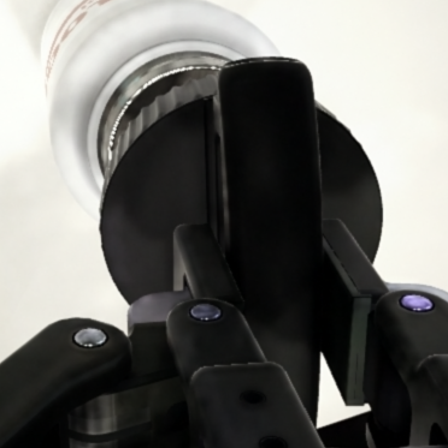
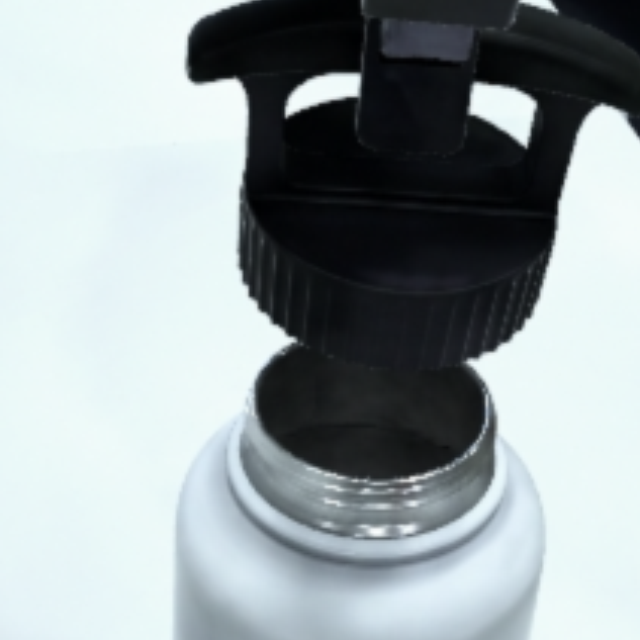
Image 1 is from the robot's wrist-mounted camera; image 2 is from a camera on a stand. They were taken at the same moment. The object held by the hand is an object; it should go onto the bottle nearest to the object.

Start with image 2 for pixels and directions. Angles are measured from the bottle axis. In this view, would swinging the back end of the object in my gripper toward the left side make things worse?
No

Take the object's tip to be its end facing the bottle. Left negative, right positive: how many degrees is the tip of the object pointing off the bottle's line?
-2.7°

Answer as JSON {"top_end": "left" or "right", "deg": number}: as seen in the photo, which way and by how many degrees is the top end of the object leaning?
{"top_end": "right", "deg": 2.7}

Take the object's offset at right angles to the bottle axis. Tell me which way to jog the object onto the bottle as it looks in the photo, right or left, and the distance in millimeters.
Left, 1.2 millimeters

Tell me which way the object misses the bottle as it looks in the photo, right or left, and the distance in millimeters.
Right, 1.2 millimeters

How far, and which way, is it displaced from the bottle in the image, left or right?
1.2 mm right

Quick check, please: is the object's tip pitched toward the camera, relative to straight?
No

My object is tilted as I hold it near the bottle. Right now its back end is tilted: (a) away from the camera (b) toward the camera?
b

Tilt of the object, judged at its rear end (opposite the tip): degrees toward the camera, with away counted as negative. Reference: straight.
5.7°
